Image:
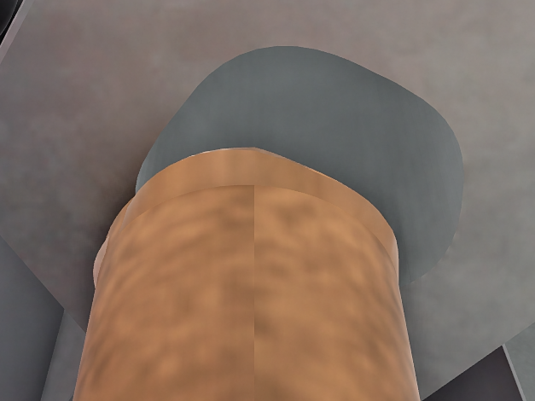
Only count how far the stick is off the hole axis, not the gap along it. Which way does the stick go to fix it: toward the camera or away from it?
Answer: Toward the camera, 3.4 mm.

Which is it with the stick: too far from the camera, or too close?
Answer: Too far from the camera, 3.4 mm.

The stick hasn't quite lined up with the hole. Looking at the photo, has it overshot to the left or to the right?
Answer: It has overshot to the left.

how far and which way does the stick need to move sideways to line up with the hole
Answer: 3.4 mm right

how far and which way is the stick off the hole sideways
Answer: 3.4 mm left
